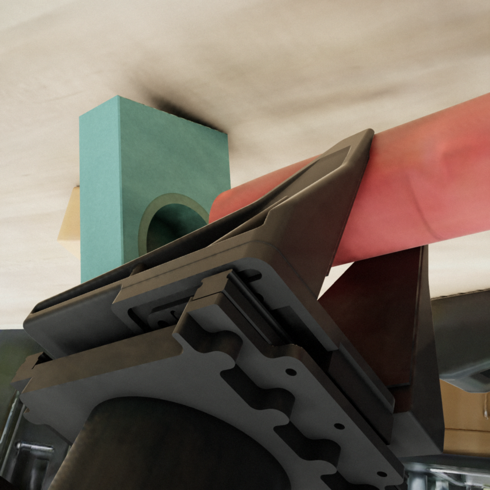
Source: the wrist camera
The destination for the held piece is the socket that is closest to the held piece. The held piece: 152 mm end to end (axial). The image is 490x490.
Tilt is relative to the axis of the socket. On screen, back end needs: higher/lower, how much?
Lower, 2°
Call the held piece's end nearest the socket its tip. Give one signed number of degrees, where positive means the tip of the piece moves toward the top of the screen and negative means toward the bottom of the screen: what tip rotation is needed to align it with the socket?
2
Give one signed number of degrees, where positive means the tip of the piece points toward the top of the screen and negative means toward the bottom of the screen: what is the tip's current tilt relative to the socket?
-2
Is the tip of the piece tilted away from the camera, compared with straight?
No
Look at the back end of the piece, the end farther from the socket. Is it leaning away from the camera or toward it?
Away
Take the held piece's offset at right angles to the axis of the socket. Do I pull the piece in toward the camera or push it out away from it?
Push it out away from the camera, 1.7 mm.
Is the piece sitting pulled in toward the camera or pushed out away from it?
Pulled in toward the camera, 1.7 mm.
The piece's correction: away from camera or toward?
Away from the camera.
